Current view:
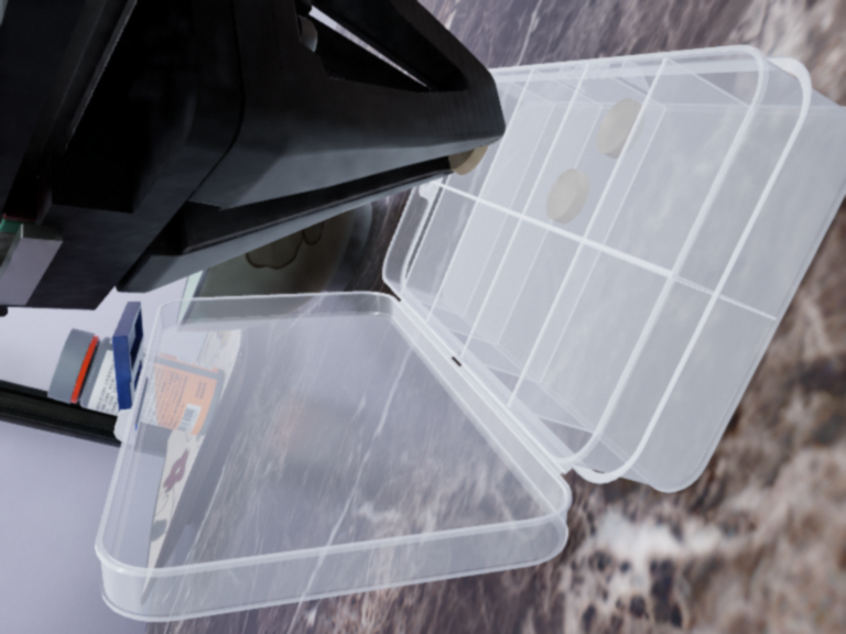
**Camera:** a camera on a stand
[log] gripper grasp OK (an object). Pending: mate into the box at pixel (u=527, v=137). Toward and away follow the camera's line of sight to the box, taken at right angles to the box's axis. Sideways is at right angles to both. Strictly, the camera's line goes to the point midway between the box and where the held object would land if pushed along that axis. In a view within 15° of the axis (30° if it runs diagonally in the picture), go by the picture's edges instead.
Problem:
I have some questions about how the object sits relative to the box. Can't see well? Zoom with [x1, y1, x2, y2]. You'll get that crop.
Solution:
[310, 0, 650, 340]
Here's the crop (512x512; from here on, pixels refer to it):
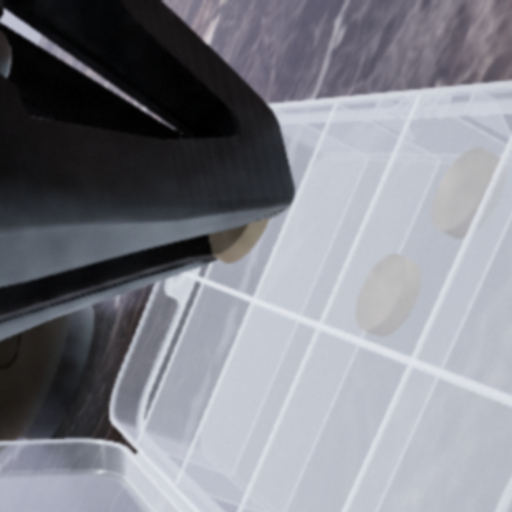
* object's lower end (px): [252, 232]
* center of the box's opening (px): [328, 206]
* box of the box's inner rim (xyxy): [255, 97, 416, 322]
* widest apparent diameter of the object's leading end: 81 px
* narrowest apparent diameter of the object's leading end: 36 px
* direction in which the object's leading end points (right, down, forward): [0.79, 0.37, 0.49]
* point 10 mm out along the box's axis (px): [266, 177]
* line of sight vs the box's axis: 67°
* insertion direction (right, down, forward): [0.88, 0.30, 0.35]
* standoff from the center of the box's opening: 3.5 mm
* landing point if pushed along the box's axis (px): [272, 240]
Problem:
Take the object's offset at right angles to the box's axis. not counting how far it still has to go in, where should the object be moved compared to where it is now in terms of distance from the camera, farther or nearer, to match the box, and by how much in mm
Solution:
nearer, 14.0 mm
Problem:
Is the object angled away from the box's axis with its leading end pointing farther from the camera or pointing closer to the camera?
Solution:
farther
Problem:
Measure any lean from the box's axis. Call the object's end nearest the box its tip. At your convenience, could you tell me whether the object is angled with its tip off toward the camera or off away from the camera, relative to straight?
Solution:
Away
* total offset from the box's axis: 15.9 mm
